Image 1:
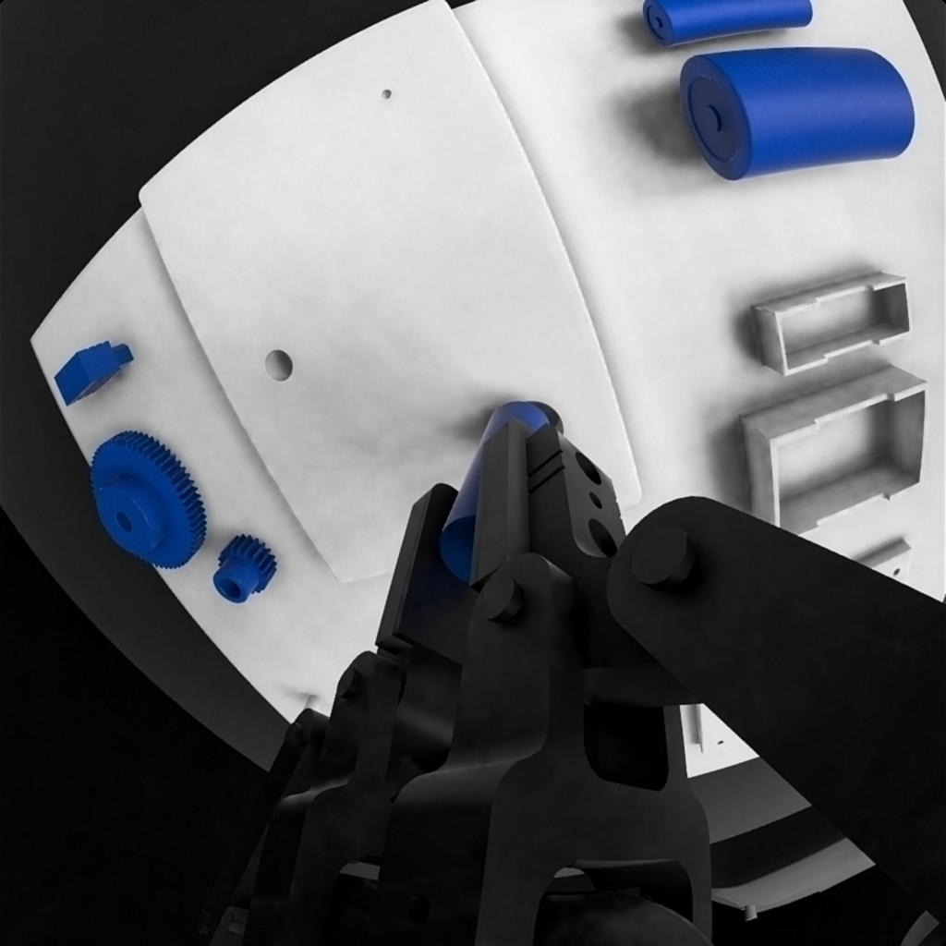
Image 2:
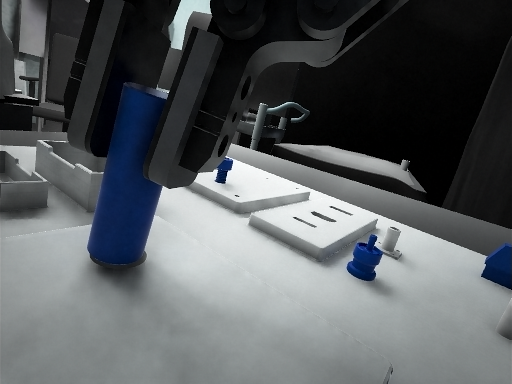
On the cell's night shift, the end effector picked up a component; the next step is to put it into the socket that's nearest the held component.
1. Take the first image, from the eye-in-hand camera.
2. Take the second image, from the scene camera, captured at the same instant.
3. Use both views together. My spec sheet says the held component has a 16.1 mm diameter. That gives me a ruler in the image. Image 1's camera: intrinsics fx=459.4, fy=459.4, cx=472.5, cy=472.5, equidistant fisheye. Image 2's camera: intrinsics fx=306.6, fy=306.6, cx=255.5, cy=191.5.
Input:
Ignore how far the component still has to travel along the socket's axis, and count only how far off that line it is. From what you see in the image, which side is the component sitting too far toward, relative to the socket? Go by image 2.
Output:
The left

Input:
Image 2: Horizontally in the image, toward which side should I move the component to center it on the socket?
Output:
The right.

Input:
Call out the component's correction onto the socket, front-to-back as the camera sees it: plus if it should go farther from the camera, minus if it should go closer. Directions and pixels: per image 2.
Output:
+3 mm

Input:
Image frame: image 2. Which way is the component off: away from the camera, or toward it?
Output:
toward

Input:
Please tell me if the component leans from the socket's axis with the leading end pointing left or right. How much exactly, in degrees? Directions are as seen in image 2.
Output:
5° left

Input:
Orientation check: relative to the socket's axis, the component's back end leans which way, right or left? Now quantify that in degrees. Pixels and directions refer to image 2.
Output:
5° right

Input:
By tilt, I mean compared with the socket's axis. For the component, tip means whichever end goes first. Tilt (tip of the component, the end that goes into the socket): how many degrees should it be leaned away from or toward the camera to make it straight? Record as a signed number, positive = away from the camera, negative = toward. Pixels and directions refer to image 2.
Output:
-5°

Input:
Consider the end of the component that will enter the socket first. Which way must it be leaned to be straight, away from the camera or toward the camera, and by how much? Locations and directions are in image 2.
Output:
Toward the camera, 5°

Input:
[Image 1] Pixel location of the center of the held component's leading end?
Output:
(519, 429)

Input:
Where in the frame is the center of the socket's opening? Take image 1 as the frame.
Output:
(531, 431)

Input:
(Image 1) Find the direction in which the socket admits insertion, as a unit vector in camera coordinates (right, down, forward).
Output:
[0.10, -0.45, 0.89]

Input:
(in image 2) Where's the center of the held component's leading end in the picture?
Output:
(116, 249)

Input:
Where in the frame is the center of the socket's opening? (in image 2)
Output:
(119, 254)

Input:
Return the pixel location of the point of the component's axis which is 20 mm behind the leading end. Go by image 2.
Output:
(131, 192)

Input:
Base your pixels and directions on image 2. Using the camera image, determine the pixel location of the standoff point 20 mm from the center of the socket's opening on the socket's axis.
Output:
(127, 196)

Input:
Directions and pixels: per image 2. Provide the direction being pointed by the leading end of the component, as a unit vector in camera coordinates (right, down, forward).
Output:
[-0.35, 0.89, 0.29]

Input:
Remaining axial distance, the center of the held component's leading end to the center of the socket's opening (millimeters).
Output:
3 mm

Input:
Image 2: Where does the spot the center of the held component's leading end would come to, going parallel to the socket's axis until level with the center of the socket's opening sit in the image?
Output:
(114, 259)

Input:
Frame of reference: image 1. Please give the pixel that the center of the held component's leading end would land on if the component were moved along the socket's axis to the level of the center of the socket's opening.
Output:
(519, 424)
